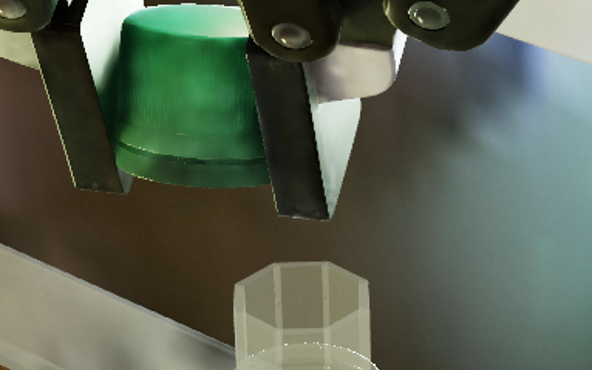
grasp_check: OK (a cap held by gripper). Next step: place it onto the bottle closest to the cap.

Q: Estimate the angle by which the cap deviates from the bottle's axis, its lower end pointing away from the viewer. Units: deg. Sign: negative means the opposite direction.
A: -15

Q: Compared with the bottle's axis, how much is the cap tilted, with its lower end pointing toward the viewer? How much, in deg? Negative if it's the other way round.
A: 15
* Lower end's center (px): (204, 165)
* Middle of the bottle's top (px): (301, 297)
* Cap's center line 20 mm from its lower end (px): (211, 25)
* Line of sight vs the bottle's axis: 58 deg
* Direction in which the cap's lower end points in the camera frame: [-0.08, 0.96, 0.27]

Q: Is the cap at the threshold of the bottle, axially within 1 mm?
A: No
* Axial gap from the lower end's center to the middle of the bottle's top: 22.7 mm
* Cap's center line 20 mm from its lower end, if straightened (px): (197, 37)
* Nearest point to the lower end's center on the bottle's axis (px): (297, 160)
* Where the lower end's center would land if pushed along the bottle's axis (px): (211, 301)
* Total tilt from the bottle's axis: 16 deg
